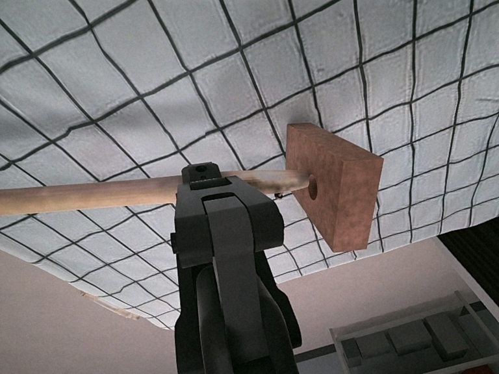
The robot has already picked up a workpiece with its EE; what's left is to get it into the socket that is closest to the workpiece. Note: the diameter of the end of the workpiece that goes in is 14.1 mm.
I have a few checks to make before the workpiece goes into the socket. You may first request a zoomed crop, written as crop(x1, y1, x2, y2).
crop(230, 120, 360, 250)
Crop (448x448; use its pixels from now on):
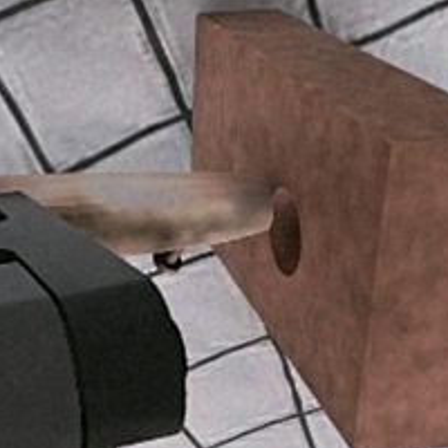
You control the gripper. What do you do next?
Shift the workpiece 5.7 mm down in the image and 4.6 mm towards the camera. Then push it straight in.
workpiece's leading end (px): (264, 203)
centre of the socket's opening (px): (284, 232)
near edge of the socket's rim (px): (301, 231)
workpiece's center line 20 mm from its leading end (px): (163, 211)
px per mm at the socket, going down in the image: 5.3
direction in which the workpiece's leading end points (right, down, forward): [0.99, -0.08, 0.11]
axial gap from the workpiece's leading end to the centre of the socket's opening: 1.7 mm
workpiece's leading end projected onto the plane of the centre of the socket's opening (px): (273, 203)
